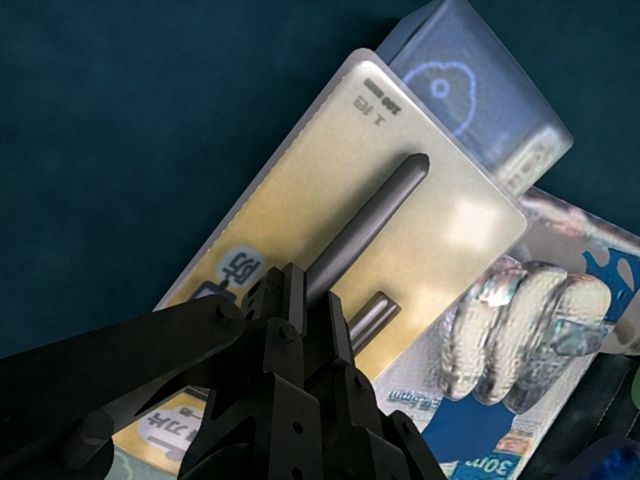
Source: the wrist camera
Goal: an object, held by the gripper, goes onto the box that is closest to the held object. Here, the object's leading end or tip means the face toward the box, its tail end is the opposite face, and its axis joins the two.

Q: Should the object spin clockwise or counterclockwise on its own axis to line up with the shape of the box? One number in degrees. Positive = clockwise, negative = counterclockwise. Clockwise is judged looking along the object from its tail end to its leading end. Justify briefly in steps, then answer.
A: Across its leading end, its midline runs from x=189, y=257 to x=378, y=379
Matched to the box, that would run from x=191, y=254 to x=376, y=381
So it's rolled about 2° counterclockwise
Answer: +2
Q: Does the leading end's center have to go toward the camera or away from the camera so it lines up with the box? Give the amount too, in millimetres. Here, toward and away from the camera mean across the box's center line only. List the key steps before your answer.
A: Leading end at x=293, y=324, box at x=276, y=331
Gap along the axis ≈ 3.5 mm
Pushed straight on, it lands at x=292, y=320
Its miss has a component of 9.7 px toward the camera
Scale that way ≈ 2.04 px/mm
Offset = 9.7 / 2.04 = 4.8 mm
Answer: away, 4.8 mm
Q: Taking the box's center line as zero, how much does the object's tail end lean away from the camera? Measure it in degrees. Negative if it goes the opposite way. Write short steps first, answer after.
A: If it were straight, the object would be seen about 32° from end-on
It's seen about 33° from end-on
Its tail end leans 33 - 32 = 1° away from the camera, so its leading end points toward the camera
Answer: +1
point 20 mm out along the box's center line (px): x=278, y=361
